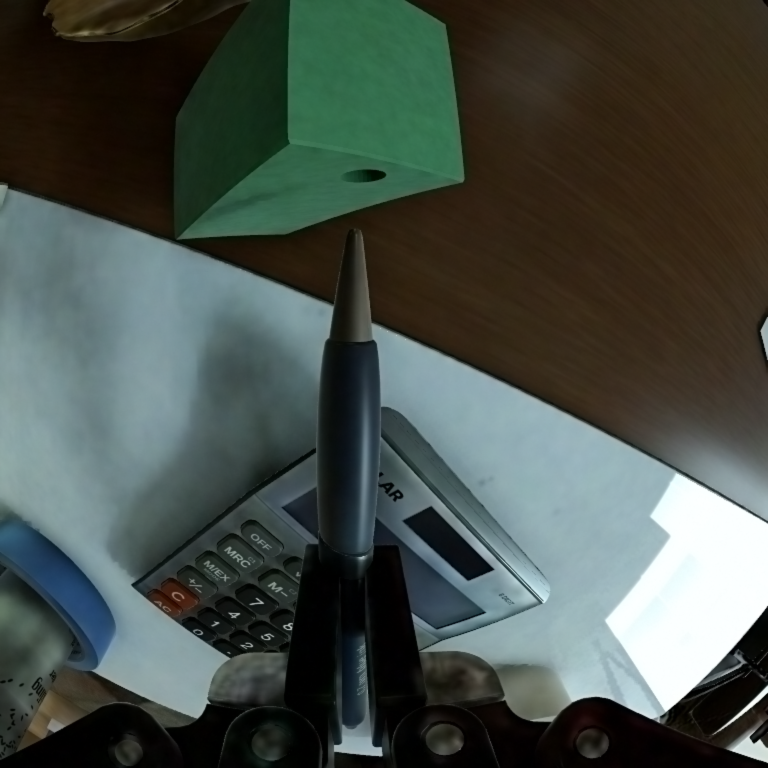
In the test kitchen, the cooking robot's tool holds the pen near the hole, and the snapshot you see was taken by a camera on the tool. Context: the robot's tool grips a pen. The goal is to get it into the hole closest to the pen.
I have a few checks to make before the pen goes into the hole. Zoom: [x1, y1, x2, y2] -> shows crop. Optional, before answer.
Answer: [210, 50, 590, 430]
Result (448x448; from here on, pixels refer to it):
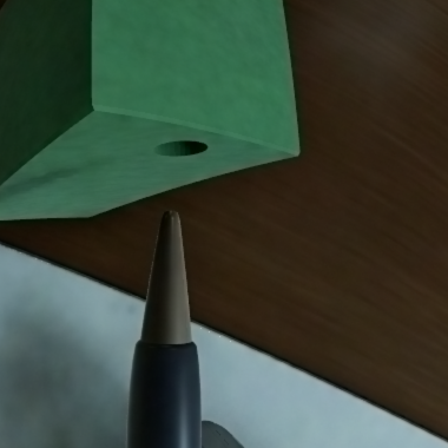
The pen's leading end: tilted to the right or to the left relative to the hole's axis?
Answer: right
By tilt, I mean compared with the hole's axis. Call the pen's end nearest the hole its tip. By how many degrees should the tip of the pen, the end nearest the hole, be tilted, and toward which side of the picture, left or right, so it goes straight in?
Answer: 7° to the left
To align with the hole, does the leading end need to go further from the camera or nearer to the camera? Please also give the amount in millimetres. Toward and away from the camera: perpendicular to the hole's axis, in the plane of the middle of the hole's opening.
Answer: further, 3 mm
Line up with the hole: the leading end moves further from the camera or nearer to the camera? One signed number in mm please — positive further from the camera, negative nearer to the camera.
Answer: 3
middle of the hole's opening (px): (180, 148)
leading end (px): (170, 210)
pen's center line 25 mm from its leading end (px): (162, 404)
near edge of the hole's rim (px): (180, 140)
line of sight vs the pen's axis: 82 deg
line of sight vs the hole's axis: 73 deg
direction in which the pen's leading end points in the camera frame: [0.06, -0.96, -0.26]
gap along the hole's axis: 9 mm
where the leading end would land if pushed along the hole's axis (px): (167, 144)
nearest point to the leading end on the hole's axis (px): (184, 212)
